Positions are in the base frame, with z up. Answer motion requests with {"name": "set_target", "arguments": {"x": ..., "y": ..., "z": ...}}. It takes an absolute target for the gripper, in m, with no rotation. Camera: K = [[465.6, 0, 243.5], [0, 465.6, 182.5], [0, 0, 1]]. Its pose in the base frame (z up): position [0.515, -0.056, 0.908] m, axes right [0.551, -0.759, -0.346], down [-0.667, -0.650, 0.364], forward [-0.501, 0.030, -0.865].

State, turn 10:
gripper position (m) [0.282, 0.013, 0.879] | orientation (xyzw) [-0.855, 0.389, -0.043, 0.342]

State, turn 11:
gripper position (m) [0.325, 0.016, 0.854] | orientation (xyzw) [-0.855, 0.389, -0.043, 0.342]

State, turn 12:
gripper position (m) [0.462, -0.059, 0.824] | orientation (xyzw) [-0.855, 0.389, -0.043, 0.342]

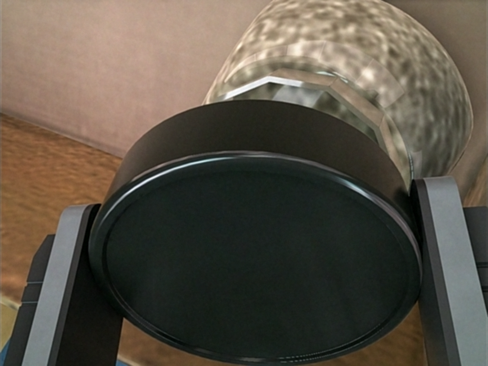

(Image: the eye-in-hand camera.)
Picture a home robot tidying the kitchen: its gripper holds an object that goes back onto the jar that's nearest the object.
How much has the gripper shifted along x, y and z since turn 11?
[0.137, -0.075, -0.030]

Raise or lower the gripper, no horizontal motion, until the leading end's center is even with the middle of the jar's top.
{"name": "set_target", "arguments": {"x": 0.462, "y": -0.059, "z": 0.801}}

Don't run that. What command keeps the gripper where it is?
{"name": "set_target", "arguments": {"x": 0.462, "y": -0.059, "z": 0.824}}
